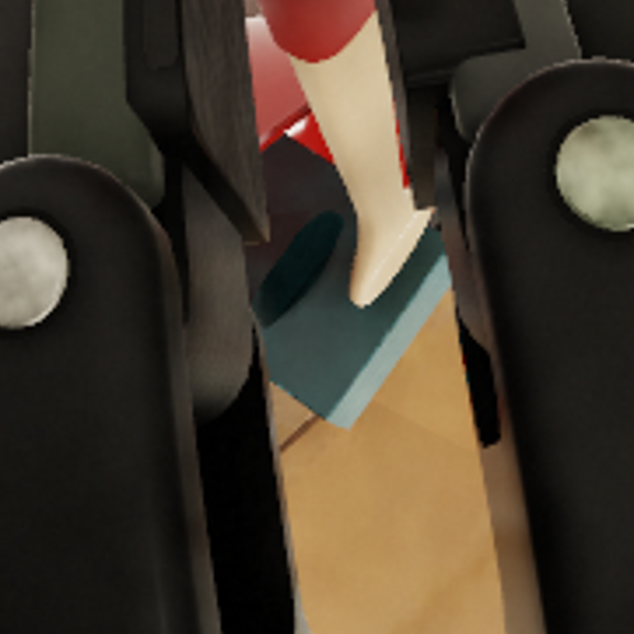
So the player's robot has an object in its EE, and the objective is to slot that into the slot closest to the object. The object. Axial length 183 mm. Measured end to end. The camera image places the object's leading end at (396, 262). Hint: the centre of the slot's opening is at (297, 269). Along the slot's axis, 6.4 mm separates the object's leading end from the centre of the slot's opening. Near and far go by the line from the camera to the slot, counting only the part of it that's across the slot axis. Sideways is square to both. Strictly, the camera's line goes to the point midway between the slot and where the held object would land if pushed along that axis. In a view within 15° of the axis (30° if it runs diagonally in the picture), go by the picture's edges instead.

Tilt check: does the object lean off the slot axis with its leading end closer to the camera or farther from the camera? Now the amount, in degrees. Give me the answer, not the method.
1° farther

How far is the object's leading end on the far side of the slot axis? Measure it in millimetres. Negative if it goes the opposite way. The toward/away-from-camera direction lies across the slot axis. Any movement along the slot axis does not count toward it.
-11.2

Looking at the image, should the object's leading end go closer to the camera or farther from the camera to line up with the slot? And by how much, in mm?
11.2 mm farther

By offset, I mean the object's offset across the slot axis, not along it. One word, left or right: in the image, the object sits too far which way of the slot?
right

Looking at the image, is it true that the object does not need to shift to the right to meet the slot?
Yes
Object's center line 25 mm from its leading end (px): (389, 236)
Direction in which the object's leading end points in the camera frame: [0.11, 0.37, 0.92]
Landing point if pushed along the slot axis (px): (398, 268)
